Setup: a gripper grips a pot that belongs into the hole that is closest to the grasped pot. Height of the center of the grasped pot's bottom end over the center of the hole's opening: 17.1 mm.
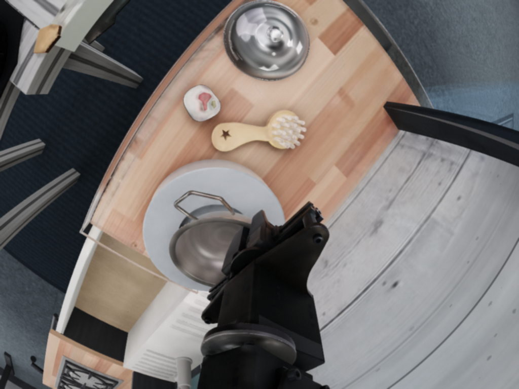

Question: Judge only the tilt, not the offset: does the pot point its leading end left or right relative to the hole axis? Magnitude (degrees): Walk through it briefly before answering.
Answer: Leading end at (227, 235)
20 mm back along its center line: (225, 251)
If it were straight, that would be at (229, 247)
The difference has a component of 5.5 px left
At about 1.16 px/mm, that's 5.5 / 1.16 = 4.7 mm
Its tail end leans asin(4.7 / 20) = 14° that way, so its leading end points right
=> Right, 14°
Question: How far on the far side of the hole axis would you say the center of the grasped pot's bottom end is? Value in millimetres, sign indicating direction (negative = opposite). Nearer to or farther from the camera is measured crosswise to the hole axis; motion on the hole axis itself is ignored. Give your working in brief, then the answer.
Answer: Leading end at (227, 235), hole at (215, 239)
Gap along the axis ≈ 17.1 mm
Pushed straight in, it lands at (225, 226)
Its miss has a component of 10.9 px toward the camera
Scale that way ≈ 0.85 px/mm
Offset = 10.9 / 0.85 = 12.8 mm
=> -12.8
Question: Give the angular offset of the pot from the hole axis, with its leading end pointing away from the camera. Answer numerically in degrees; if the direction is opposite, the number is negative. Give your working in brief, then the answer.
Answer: Leading end at (227, 235)
20 mm back along its center line: (225, 251)
If it were straight, that would be at (229, 247)
The difference has a component of 4.1 px away from the camera
At about 0.94 px/mm, that's 4.1 / 0.94 = 4.4 mm
Its tail end leans asin(4.4 / 20) = 13° that way, so its leading end points toward the camera
=> -13
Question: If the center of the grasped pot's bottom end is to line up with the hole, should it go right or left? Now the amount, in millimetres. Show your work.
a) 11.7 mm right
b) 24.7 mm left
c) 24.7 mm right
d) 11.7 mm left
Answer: Leading end at (227, 235), hole at (215, 239)
Gap along the axis ≈ 17.1 mm
Pushed straight in, it lands at (225, 226)
Its miss has a component of 11.6 px right
Scale that way ≈ 0.99 px/mm
Offset = 11.6 / 0.99 = 11.7 mm
=> d
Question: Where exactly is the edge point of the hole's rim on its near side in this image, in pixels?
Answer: (208, 204)
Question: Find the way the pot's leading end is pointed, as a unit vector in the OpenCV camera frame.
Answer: [-0.02, -0.58, 0.81]
